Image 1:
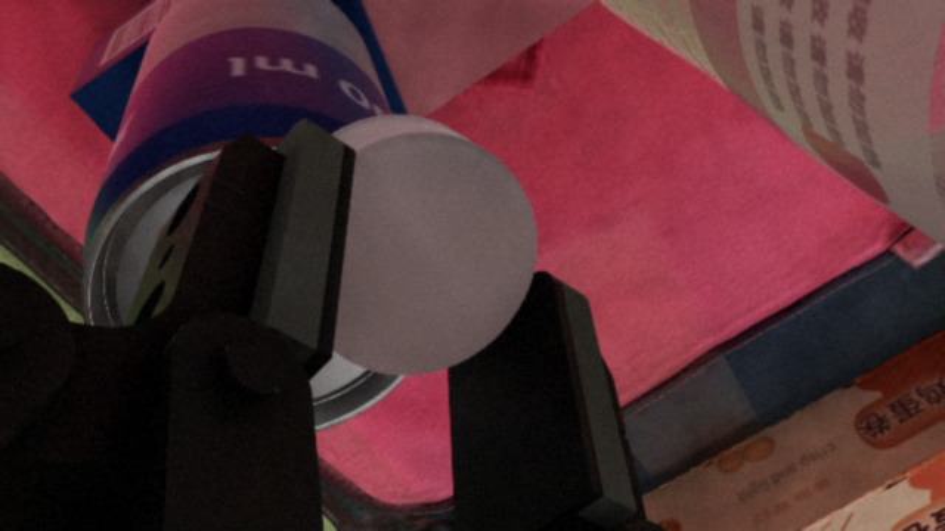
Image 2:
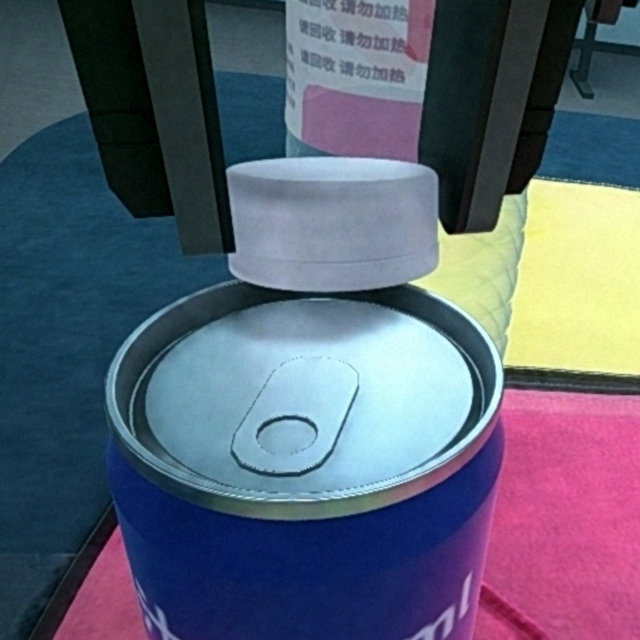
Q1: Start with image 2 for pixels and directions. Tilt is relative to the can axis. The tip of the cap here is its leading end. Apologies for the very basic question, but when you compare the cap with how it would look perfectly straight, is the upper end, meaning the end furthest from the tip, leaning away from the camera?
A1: Yes
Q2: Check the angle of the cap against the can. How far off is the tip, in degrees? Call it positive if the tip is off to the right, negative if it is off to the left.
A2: +2°
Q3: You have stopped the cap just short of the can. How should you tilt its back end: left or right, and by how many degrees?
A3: Right, 2°
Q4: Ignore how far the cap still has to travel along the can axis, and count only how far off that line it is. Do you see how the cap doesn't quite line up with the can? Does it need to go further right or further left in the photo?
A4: It needs to go further left.
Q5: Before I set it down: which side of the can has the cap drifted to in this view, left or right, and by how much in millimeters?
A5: Right, 3 millimeters
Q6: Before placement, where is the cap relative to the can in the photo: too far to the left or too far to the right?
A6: It's too far to the right.
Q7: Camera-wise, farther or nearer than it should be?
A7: Farther
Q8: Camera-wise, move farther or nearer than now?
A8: Nearer
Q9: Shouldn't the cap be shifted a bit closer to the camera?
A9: Yes
